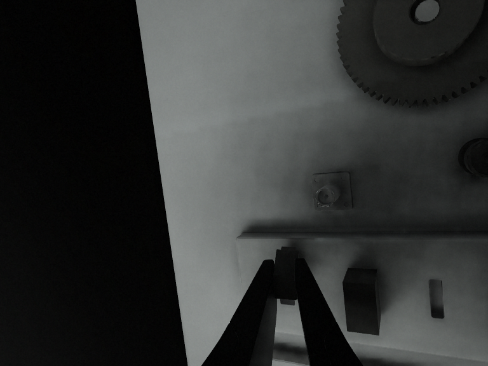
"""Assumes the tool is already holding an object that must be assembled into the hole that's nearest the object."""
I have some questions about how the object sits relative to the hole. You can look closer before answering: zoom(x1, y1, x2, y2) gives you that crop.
zoom(170, 190, 330, 350)
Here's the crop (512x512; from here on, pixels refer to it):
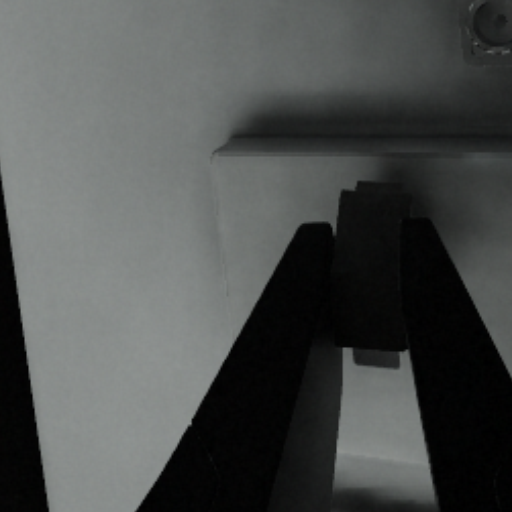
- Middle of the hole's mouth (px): (370, 306)
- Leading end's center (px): (379, 242)
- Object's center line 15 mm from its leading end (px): (373, 280)
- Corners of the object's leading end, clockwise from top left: (357, 180), (403, 183), (401, 303), (356, 300)
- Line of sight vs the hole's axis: 31°
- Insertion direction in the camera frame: [0.43, -0.13, 0.89]
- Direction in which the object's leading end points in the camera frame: [0.19, -0.09, 0.98]
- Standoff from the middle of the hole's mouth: 3.0 mm
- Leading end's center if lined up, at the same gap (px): (364, 315)
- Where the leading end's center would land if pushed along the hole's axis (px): (385, 235)
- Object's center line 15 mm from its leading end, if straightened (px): (346, 281)

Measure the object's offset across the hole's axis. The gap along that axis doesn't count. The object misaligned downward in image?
No

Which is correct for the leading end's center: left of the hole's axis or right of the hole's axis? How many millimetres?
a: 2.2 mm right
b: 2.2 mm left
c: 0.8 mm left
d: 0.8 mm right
a

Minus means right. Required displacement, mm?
2.2 mm

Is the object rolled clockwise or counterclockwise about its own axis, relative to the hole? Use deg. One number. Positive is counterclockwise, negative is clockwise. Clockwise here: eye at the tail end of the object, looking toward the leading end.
-6

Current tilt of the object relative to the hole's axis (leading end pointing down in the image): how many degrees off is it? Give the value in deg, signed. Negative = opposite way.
3

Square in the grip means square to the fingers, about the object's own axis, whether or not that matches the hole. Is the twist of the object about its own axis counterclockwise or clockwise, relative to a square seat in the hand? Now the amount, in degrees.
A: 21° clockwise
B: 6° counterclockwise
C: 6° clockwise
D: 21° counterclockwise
C
